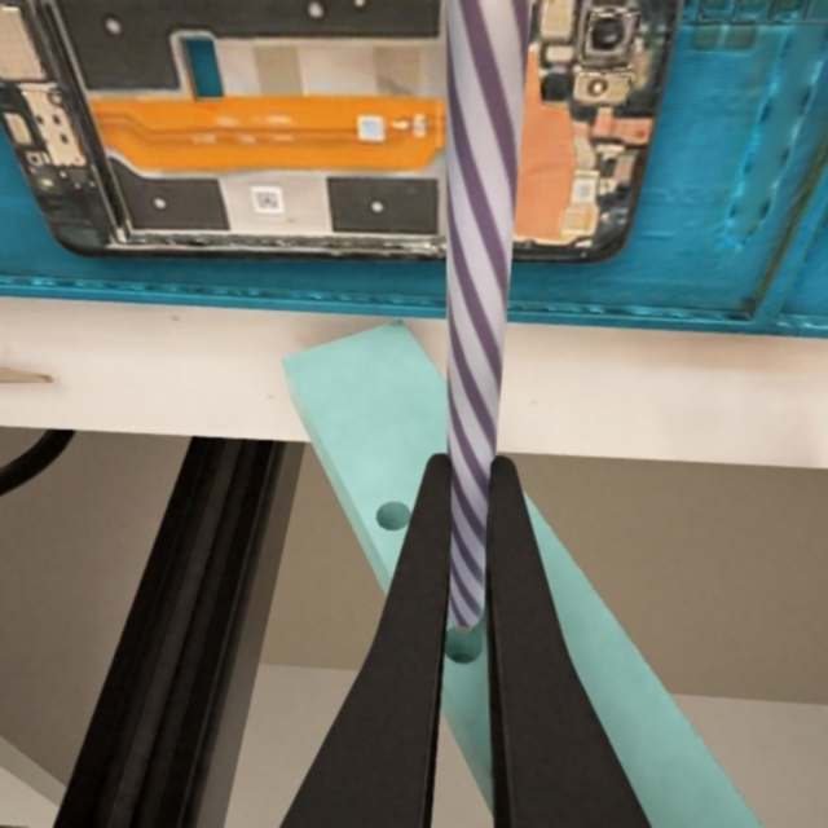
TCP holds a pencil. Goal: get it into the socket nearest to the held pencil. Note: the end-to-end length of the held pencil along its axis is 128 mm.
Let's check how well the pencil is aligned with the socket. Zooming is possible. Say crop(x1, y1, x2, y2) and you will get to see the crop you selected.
crop(390, 540, 520, 670)
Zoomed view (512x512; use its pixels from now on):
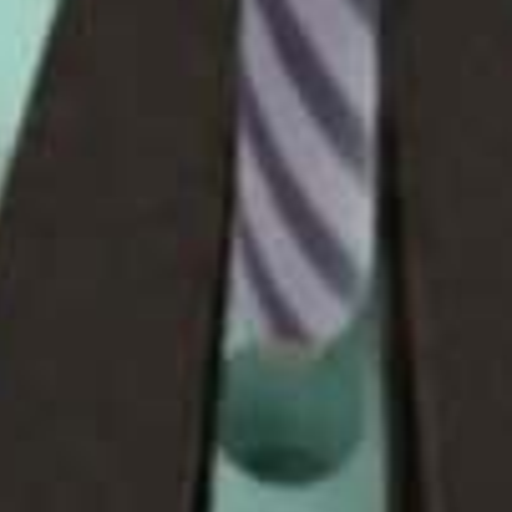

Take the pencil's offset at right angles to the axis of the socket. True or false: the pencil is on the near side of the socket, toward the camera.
False

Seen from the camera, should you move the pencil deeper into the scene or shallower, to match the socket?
Shallower

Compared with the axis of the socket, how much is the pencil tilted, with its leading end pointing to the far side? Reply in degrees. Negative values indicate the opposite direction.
1
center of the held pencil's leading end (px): (289, 346)
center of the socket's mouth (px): (286, 409)
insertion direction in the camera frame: [0.03, 0.67, 0.74]
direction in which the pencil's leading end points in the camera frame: [0.04, 0.66, 0.75]
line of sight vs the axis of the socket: 24 deg
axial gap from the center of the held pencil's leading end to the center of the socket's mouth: 4.0 mm
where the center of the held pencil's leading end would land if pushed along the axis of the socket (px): (288, 377)
